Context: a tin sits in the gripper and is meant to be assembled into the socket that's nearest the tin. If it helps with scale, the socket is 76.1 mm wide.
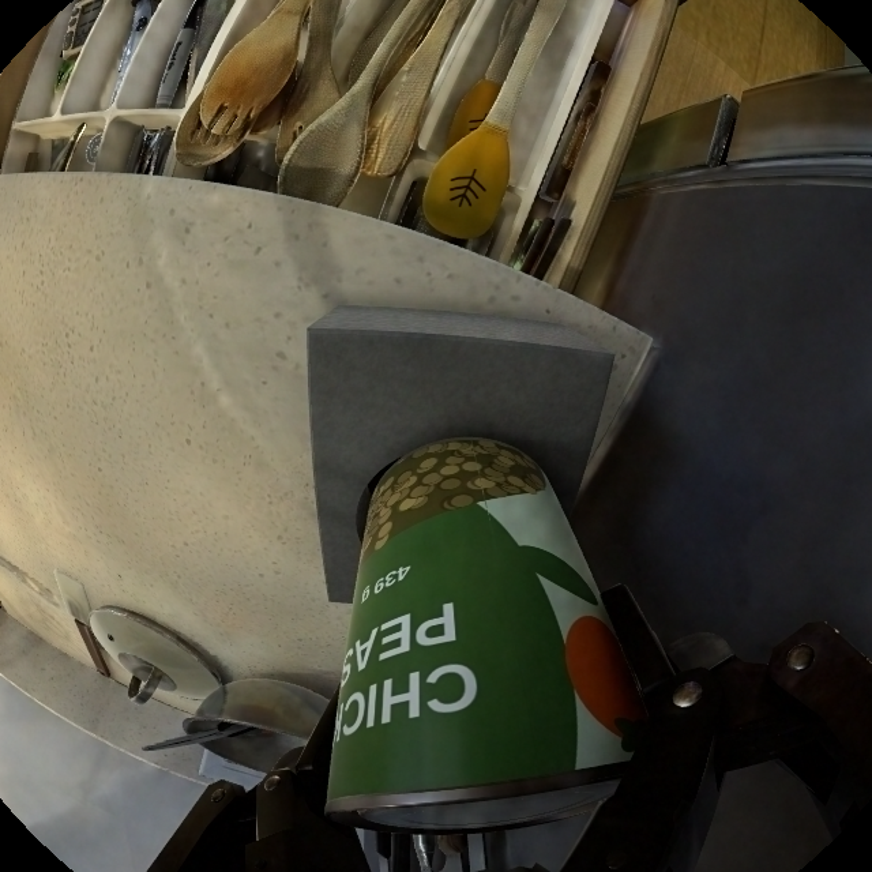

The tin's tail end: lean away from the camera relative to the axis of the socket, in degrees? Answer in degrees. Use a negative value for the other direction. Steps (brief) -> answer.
If it were straight, the tin would be seen about 39° from end-on
It's seen about 40° from end-on
Its tail end leans 40 - 39 = 1° away from the camera, so its leading end points towards the camera
So: 1
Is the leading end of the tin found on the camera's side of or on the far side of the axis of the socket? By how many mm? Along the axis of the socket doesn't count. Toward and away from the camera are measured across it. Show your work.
Leading end at (462, 518), socket at (447, 526)
Gap along the axis ≈ 2.6 mm
Pushed straight in, it lands at (461, 514)
Its miss has a component of 9.1 px towards the camera
Scale that way ≈ 1.87 px/mm
Offset = 9.1 / 1.87 = 4.9 mm
So: 4.9 mm to the camera's side
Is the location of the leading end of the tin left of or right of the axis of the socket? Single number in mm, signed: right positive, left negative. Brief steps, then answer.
Leading end at (462, 518), socket at (447, 526)
Gap along the axis ≈ 2.6 mm
Pushed straight in, it lands at (461, 514)
Its miss has a component of 15.5 px right
Scale that way ≈ 2.44 px/mm
Offset = 15.5 / 2.44 = 6.4 mm
So: 6.4
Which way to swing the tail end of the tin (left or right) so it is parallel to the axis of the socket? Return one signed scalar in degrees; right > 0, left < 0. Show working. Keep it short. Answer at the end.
Leading end at (462, 518)
50 mm back along its center line: (475, 620)
If it were straight, that would be at (479, 618)
The difference has a component of 3.8 px left
At about 3.28 px/mm, that's 3.8 / 3.28 = 1.2 mm
Its tail end leans asin(1.2 / 50) = 1° that way, so its leading end points right
So: 1
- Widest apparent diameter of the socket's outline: 182 px
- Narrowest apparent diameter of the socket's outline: 140 px
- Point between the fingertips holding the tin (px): (484, 650)
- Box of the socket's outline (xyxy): [355, 445, 537, 586]
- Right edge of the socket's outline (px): (537, 511)
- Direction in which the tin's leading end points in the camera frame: [-0.03, -0.46, 0.89]
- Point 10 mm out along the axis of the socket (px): (449, 542)
